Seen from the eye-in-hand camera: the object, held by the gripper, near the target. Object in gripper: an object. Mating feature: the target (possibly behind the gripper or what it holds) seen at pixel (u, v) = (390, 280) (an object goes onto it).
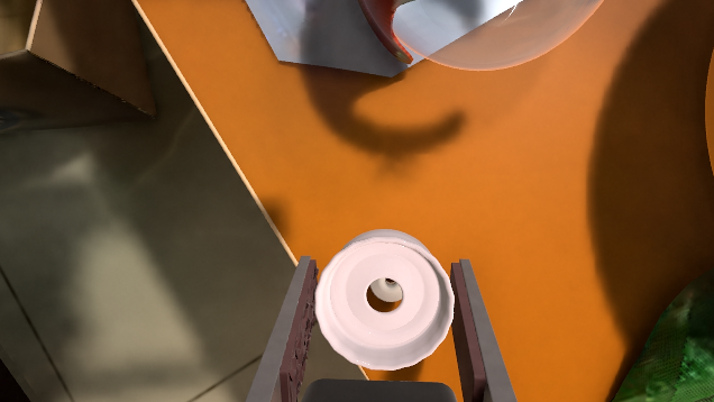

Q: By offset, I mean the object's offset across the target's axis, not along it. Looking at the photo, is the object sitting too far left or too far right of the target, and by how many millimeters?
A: Too far left, 2.3 mm
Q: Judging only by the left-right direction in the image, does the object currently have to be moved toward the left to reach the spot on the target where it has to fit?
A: No
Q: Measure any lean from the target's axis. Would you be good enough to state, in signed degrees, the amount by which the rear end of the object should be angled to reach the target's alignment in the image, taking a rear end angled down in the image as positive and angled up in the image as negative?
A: -13°
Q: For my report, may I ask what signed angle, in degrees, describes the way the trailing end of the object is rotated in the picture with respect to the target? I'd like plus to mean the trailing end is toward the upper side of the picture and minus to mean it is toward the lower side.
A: -13°
